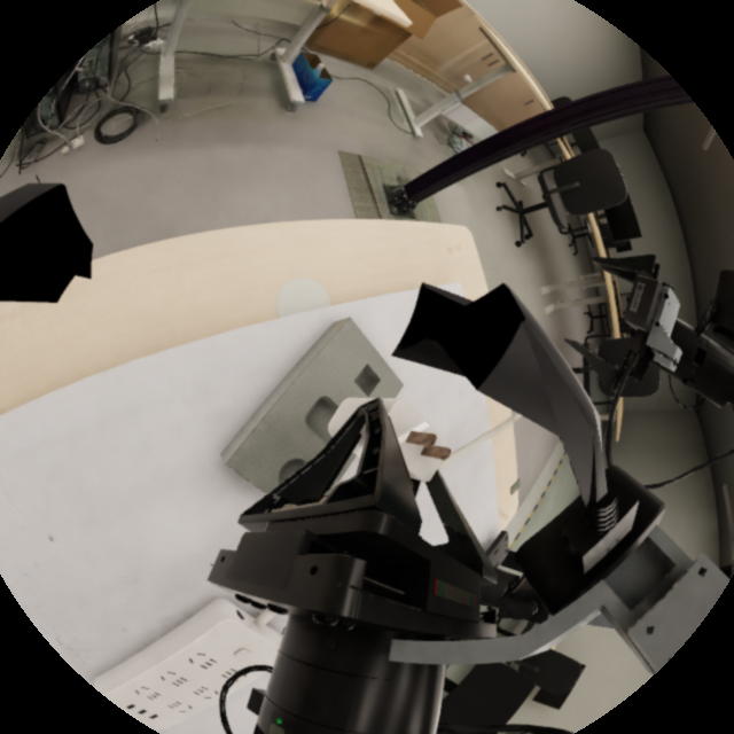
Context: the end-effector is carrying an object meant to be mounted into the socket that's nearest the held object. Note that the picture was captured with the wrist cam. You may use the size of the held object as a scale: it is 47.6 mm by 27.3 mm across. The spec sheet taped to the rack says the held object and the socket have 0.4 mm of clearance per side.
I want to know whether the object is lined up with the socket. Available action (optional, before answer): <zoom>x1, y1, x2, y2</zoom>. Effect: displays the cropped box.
<zoom>250, 270, 520, 540</zoom>
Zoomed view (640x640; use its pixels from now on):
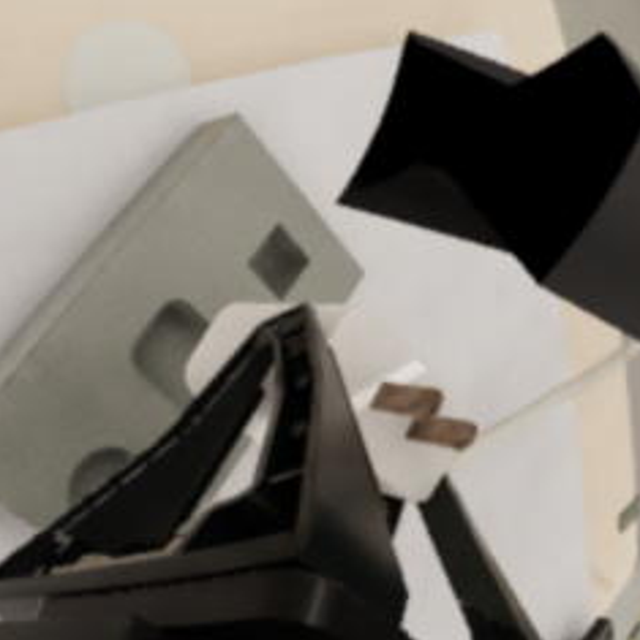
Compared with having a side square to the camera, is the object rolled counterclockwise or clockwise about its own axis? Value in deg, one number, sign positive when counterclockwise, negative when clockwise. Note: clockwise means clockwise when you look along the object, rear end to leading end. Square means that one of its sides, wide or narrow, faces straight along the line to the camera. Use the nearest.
-23
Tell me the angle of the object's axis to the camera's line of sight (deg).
35°
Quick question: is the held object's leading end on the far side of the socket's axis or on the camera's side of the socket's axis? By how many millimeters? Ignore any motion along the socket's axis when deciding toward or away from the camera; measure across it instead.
Camera's side, 7.8 mm
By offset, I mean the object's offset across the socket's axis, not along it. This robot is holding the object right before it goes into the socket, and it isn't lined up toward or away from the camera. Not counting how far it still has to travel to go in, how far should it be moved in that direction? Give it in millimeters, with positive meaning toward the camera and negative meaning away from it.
-7.8 mm
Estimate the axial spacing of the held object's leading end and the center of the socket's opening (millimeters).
45.7 mm
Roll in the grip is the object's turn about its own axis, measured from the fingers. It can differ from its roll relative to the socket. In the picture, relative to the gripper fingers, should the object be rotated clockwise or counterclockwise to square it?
It should be rotated clockwise.
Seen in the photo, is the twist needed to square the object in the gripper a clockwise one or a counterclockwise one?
It's a clockwise twist.
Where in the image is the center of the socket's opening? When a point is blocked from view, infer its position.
(199, 370)
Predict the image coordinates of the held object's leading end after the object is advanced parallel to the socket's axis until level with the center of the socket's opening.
(178, 365)
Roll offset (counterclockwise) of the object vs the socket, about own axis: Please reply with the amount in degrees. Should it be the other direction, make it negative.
5
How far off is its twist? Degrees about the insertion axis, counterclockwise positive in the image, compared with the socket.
+5
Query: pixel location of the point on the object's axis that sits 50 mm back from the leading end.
(398, 411)
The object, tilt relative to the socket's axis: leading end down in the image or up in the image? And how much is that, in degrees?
Down, 1°
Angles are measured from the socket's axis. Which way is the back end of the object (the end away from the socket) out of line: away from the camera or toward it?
Toward it
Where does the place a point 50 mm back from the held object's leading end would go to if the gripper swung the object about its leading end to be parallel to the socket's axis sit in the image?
(404, 417)
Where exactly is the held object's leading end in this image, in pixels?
(263, 386)
